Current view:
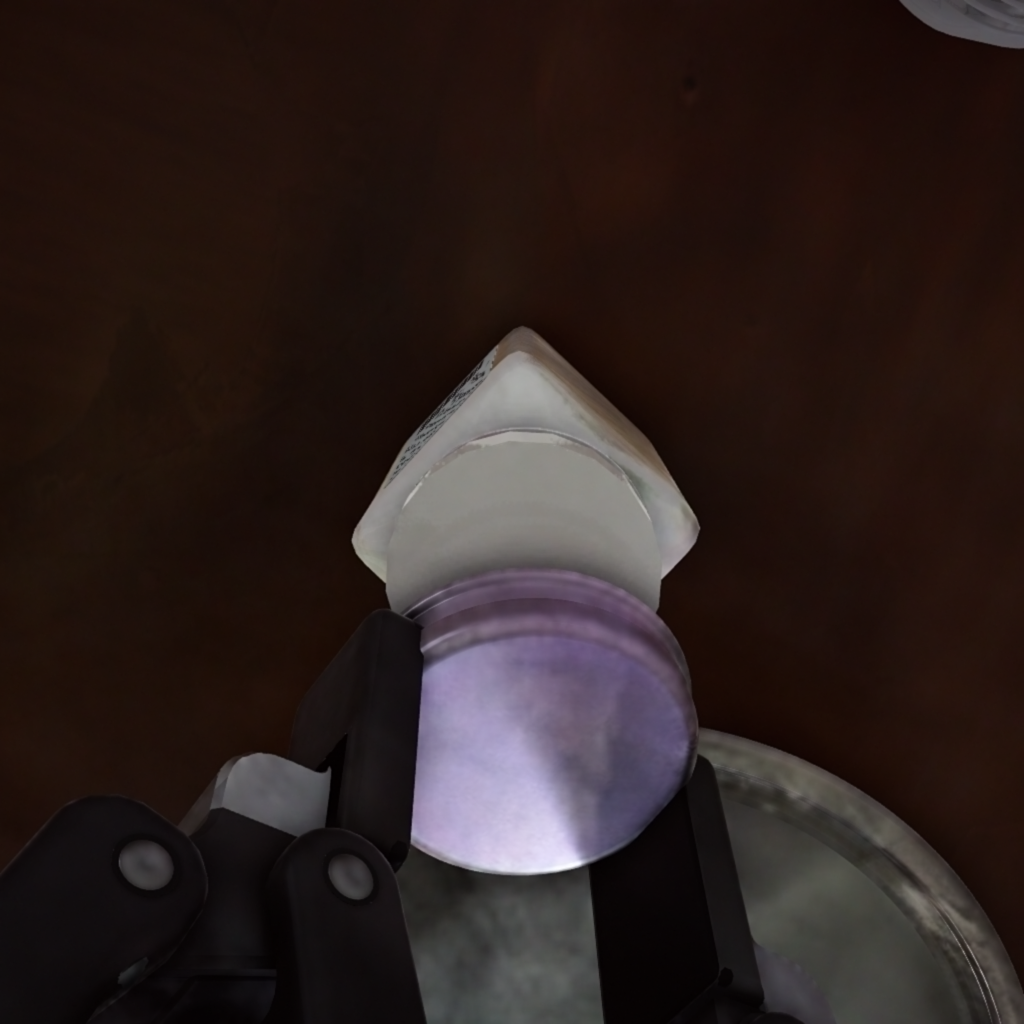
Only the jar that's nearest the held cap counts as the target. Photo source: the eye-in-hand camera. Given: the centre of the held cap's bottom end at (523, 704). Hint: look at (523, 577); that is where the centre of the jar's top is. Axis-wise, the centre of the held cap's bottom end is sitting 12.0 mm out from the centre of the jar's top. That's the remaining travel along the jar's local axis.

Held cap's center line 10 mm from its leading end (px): (530, 756)
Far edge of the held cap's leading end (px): (515, 826)
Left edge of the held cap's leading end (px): (353, 711)
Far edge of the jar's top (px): (520, 708)
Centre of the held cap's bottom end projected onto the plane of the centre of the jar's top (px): (523, 673)
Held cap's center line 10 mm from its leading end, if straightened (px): (522, 734)

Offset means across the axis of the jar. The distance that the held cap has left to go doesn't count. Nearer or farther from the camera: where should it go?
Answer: nearer

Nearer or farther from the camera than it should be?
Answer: farther

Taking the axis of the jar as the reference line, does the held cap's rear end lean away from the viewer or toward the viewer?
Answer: Away

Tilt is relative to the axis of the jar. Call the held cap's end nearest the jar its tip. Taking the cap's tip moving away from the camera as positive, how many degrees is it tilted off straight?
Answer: -18°

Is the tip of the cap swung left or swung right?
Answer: It's swung left.
